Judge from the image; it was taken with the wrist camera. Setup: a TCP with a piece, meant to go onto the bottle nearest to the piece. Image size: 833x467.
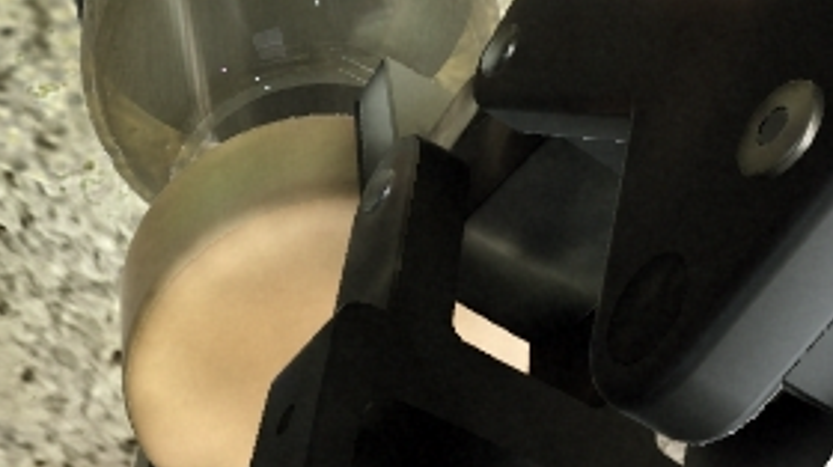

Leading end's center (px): (312, 282)
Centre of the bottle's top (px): (315, 189)
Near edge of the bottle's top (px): (296, 72)
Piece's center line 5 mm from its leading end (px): (318, 304)
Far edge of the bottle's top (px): (331, 289)
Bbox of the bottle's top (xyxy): [169, 72, 458, 291]
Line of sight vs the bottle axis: 42 degrees
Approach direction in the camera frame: [-0.15, -0.67, 0.73]
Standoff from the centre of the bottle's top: 19.2 mm
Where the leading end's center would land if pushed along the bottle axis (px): (297, 186)
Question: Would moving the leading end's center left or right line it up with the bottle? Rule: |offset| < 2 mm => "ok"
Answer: Right
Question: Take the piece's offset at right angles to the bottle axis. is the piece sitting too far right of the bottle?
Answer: no
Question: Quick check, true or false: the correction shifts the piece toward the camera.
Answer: False
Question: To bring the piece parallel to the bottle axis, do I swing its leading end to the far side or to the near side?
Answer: Near side
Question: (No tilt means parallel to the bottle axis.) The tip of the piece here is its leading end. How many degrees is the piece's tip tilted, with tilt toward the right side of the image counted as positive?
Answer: -4°
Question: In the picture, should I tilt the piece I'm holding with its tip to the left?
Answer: No
